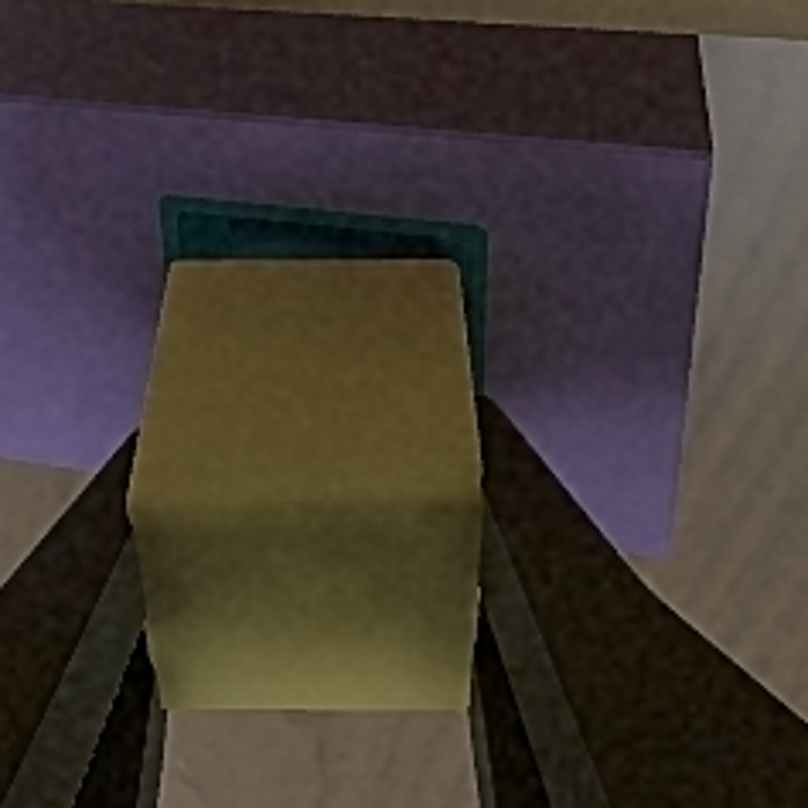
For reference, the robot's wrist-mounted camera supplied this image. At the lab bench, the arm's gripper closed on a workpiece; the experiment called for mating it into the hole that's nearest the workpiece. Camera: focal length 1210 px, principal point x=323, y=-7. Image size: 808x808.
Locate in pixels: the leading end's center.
x=316, y=360

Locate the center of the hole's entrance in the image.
x=323, y=346

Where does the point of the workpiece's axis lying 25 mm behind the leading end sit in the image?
x=309, y=608

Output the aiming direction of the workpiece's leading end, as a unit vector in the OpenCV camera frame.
[0.02, -0.49, 0.87]

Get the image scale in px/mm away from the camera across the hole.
7.9

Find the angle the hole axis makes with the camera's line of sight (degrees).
41 degrees

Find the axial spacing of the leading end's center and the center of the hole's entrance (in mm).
5 mm

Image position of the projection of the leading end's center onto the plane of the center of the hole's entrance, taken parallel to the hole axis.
x=327, y=328

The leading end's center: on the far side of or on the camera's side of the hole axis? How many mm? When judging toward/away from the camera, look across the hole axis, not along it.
camera's side, 2 mm

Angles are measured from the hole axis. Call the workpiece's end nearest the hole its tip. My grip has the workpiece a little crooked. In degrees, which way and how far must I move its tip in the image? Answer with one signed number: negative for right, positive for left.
-13°

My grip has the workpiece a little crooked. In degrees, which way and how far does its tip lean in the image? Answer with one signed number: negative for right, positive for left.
13°

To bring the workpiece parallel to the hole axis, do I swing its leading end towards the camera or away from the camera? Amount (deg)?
away, 3 degrees

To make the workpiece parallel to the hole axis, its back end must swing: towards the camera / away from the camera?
towards

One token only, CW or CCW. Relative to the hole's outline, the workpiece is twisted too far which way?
CW
